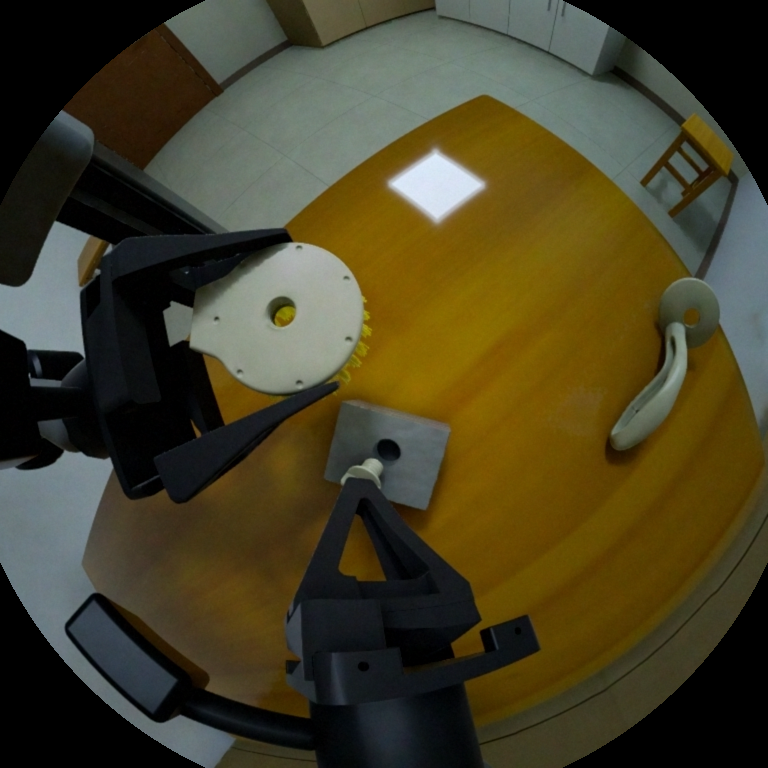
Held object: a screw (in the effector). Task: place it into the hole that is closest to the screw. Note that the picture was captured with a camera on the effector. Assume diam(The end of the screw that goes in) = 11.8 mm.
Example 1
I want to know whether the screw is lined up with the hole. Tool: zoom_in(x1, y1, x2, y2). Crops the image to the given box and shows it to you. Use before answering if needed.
zoom_in(340, 410, 440, 510)
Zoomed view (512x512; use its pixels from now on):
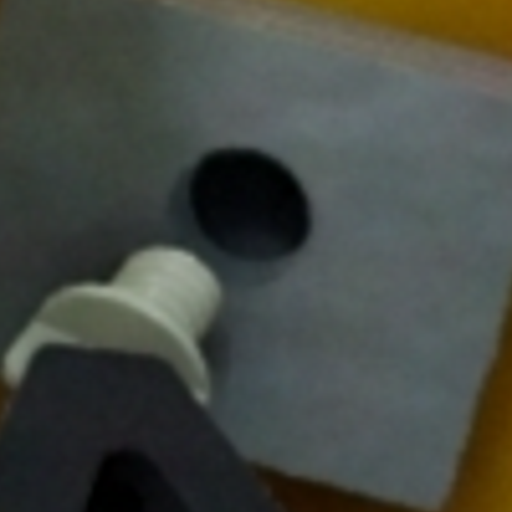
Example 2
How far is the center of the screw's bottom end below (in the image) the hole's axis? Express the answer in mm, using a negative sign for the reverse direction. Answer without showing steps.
6.5
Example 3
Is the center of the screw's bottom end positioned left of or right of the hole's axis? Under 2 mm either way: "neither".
Left
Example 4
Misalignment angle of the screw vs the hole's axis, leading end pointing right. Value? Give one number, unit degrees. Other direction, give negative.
12
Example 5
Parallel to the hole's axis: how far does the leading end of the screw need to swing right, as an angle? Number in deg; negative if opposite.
-12
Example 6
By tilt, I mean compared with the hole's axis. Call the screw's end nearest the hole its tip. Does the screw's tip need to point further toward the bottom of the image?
Yes
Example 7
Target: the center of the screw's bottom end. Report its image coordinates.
[176, 283]
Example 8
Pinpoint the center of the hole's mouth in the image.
[237, 218]
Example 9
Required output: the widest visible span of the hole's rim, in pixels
147
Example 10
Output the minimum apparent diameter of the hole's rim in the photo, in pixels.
140
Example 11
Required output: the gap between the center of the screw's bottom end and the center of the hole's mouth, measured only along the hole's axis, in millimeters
6.5
